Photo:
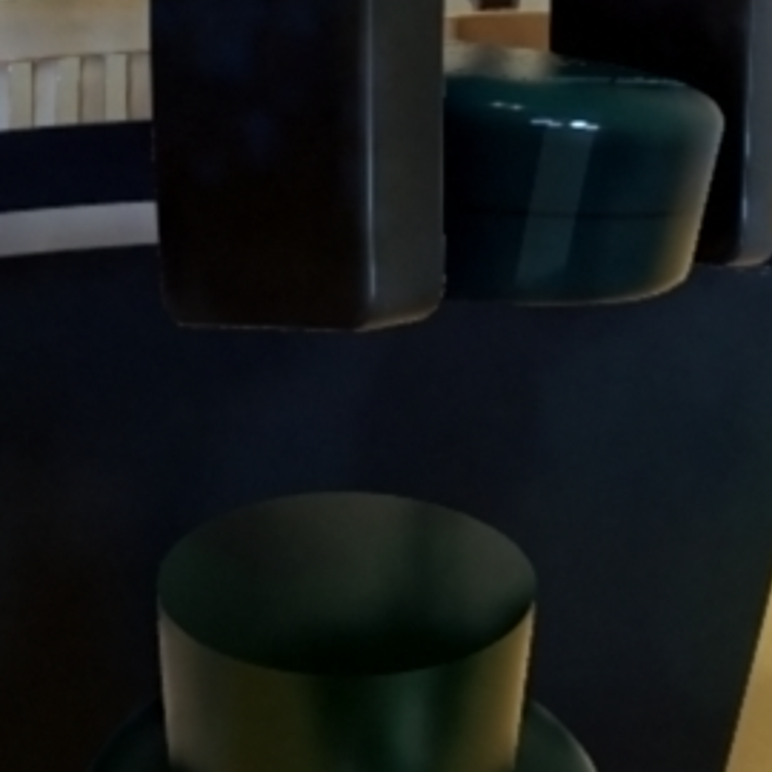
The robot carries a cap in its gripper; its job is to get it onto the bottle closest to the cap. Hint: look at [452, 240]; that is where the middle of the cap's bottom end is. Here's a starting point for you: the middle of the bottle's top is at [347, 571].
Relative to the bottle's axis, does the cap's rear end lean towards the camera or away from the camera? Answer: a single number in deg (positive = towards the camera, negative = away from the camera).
0

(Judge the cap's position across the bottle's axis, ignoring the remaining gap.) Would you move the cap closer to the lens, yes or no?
Yes

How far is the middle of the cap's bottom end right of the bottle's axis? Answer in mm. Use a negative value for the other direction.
6.3

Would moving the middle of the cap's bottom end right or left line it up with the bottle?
left
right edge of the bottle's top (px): [537, 580]
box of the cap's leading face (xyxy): [213, 193, 687, 307]
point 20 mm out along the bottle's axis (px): [361, 334]
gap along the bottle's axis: 24.0 mm
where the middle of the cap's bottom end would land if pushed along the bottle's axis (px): [426, 494]
